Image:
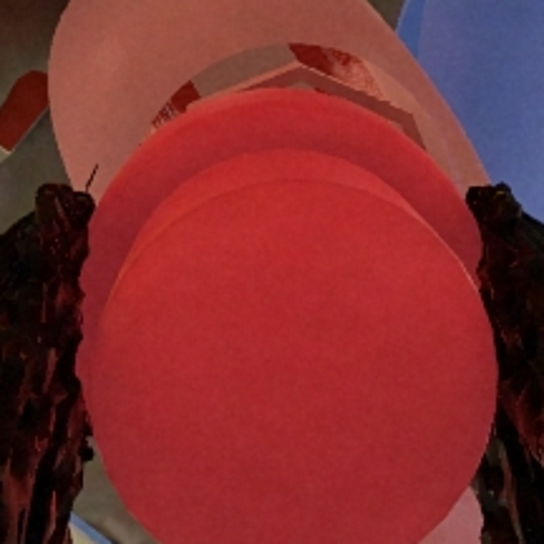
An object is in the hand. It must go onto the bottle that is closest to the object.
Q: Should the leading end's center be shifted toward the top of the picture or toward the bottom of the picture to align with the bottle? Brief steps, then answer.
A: Leading end at [278, 282], bottle at [297, 225]
Gap along the axis ≈ 3.0 mm
Pushed straight on, it lands at [276, 273]
Its miss has a component of 48.3 px toward the bottom of the picture
Scale that way ≈ 10.36 px/mm
Offset = 48.3 / 10.36 = 4.7 mm
=> Up
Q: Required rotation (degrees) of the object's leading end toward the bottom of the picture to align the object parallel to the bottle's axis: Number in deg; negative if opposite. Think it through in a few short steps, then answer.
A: Leading end at [278, 282]
20 mm back along its center line: [290, 353]
If it were straight, that would be at [292, 357]
The difference has a component of 3.7 px toward the top of the picture
At about 13.57 px/mm, that's 3.7 / 13.57 = 0.3 mm
Its rear end leans asin(0.3 / 20) = 1° that way, so its leading end points toward the bottom of the picture
=> -1
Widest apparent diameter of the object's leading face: 393 px
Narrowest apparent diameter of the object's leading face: 382 px
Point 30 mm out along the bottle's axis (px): [329, 323]
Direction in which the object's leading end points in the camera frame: [-0.07, 0.01, 1.00]
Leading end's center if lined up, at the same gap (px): [300, 232]
